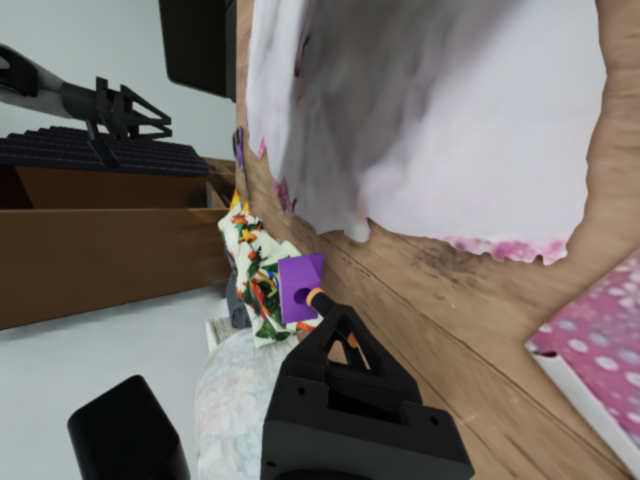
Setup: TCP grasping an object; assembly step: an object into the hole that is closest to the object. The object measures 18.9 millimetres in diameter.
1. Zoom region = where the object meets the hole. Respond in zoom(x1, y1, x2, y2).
zoom(270, 250, 370, 350)
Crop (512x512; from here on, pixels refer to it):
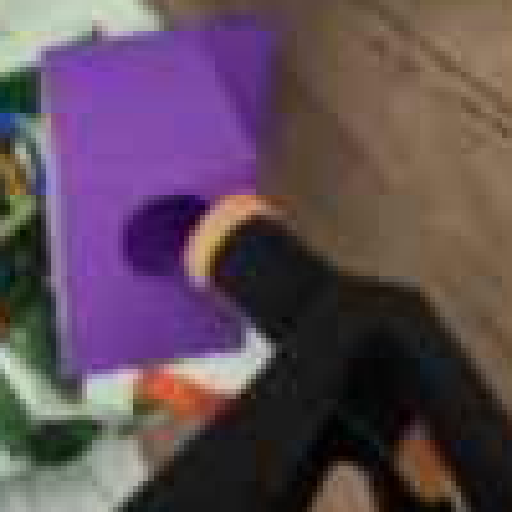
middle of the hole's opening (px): (171, 237)
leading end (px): (223, 235)
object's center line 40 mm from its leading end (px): (381, 375)
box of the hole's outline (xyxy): [120, 193, 221, 279]
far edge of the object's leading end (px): (227, 266)
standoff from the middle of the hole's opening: 5.6 mm
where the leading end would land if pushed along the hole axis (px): (216, 217)
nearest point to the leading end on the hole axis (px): (177, 255)
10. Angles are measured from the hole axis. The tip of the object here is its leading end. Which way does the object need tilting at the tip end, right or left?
Right
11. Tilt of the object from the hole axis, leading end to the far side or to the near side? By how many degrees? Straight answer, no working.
near side, 15°
